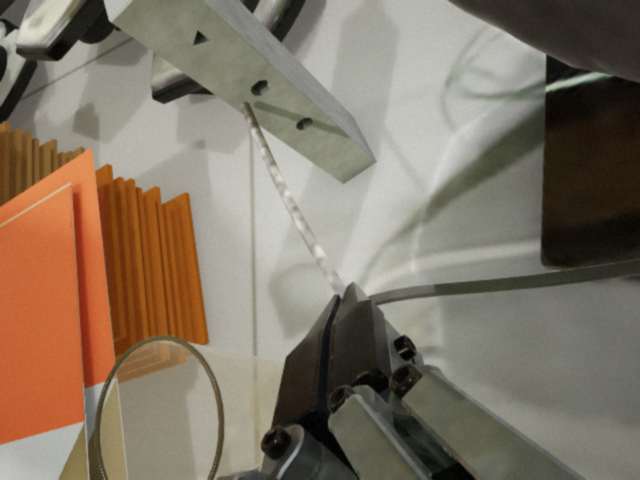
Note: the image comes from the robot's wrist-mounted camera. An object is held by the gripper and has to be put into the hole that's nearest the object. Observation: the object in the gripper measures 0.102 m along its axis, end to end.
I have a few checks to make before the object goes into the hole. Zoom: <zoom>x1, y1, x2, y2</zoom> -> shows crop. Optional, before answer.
<zoom>190, 50, 310, 170</zoom>
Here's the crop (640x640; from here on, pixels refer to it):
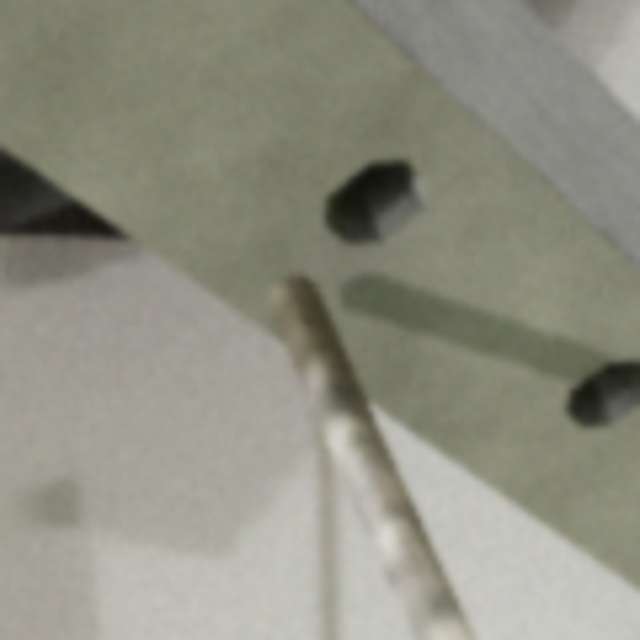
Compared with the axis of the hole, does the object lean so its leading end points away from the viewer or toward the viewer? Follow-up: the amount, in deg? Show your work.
If it were straight, the object would be seen about 47° from end-on
It's seen about 45° from end-on
Its tail end leans 47 - 45 = 2° toward the viewer, so its leading end points away from the viewer
Answer: 2 degrees away
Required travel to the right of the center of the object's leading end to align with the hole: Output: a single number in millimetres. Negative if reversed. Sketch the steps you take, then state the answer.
Leading end at (290, 293), hole at (376, 203)
Gap along the axis ≈ 3.0 mm
Pushed straight in, it lands at (278, 263)
Its miss has a component of 114.0 px to the left
Scale that way ≈ 13.8 px/mm
Offset = 114.0 / 13.8 = 8.3 mm
Answer: 8.3
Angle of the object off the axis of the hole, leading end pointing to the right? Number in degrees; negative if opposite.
-5
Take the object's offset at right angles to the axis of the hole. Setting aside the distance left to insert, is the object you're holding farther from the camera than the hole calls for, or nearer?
Farther
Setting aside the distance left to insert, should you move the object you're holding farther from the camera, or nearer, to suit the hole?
Nearer
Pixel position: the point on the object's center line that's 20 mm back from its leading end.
(395, 485)
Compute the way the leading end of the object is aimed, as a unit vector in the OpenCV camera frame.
[-0.43, -0.79, 0.44]
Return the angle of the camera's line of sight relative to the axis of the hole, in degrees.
46
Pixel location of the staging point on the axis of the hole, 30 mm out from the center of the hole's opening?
(512, 518)
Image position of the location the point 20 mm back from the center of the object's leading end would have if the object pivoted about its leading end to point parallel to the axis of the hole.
(374, 503)
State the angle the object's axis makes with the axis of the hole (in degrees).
6
